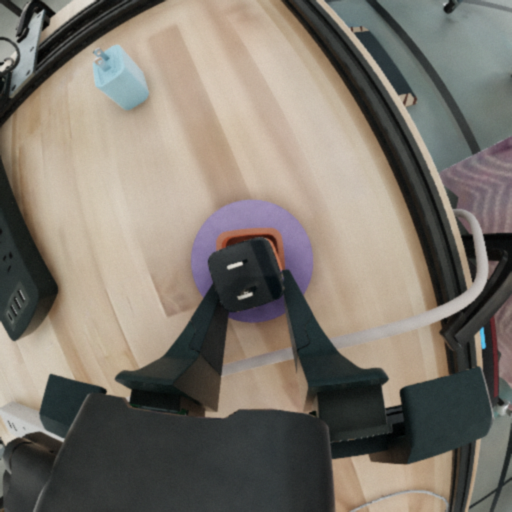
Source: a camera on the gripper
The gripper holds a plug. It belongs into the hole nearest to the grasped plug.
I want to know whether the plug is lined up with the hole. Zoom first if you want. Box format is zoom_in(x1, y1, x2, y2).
zoom_in(200, 200, 320, 320)
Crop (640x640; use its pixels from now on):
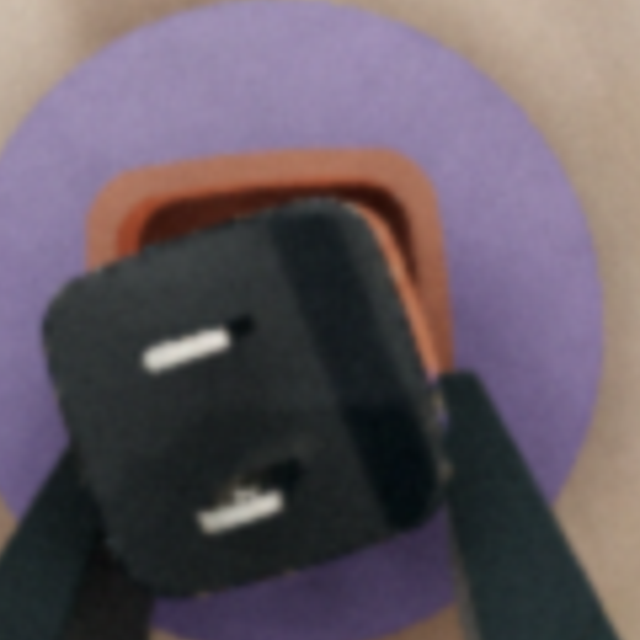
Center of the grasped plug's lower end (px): x=289, y=362
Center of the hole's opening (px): x=267, y=330
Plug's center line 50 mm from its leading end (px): x=220, y=424
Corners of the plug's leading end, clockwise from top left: x=117, y=275, x=380, y=187, x=465, y=449, x=201, y=529
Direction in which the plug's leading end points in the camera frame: [0.10, -0.05, 0.99]
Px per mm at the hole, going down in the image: 8.8
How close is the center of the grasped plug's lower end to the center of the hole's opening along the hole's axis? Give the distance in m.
Unclear when looking along the axis: probably 0.000 to 0.006 m. A look from the side would settle it.
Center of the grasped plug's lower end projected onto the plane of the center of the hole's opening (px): x=292, y=359
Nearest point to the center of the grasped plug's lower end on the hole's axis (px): x=264, y=332
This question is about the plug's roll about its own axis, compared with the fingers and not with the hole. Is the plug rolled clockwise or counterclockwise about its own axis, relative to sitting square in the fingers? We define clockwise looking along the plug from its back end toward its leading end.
Counterclockwise
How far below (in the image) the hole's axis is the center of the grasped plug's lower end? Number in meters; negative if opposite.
0.003
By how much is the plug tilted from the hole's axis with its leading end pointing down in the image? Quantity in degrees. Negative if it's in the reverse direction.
-1
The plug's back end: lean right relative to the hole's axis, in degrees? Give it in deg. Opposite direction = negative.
0
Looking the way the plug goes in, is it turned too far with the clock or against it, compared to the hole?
Against it
